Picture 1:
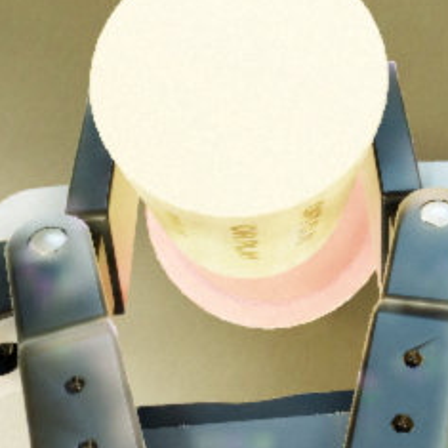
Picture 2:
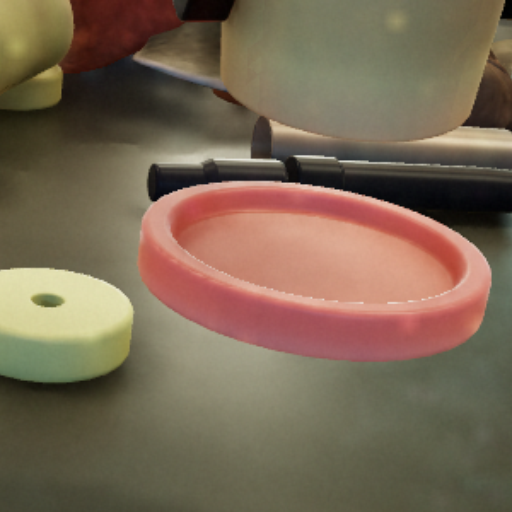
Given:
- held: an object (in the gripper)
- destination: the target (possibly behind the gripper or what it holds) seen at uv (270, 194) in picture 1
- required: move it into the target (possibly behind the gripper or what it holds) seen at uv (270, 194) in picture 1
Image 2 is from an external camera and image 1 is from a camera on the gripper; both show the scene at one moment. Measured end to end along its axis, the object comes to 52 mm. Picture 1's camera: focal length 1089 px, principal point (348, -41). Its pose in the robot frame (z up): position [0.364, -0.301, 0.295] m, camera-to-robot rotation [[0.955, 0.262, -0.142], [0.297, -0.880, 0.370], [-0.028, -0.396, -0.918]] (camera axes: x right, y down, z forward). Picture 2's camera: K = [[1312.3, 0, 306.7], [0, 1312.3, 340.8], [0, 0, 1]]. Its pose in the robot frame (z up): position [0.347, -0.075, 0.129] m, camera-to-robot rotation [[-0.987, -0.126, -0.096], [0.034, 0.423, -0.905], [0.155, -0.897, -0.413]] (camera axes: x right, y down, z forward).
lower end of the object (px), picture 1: (251, 182)
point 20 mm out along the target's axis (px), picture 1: (260, 174)
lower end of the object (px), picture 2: (346, 89)
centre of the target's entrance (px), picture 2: (318, 239)
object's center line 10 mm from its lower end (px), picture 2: (356, 24)
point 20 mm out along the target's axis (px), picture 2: (340, 113)
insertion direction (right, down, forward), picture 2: [-0.16, 0.90, 0.41]
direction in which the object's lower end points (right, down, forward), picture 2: [-0.13, 0.83, 0.54]
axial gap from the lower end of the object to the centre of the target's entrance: 23.0 mm
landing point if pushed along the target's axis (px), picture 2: (321, 234)
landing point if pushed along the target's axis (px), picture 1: (263, 204)
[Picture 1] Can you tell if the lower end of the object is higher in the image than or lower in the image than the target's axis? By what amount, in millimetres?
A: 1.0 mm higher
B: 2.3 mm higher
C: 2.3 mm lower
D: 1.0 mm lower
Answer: C
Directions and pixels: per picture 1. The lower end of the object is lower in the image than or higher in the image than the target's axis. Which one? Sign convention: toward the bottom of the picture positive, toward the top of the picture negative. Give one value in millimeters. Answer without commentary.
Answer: 2.3
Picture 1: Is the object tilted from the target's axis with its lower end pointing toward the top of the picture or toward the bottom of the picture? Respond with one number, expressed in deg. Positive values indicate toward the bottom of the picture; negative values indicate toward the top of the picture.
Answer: 7
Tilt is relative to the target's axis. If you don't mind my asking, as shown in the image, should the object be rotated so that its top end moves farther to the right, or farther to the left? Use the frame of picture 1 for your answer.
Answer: Its top end should move 4° farther to the left.
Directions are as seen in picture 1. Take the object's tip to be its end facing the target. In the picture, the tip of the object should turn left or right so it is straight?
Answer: right
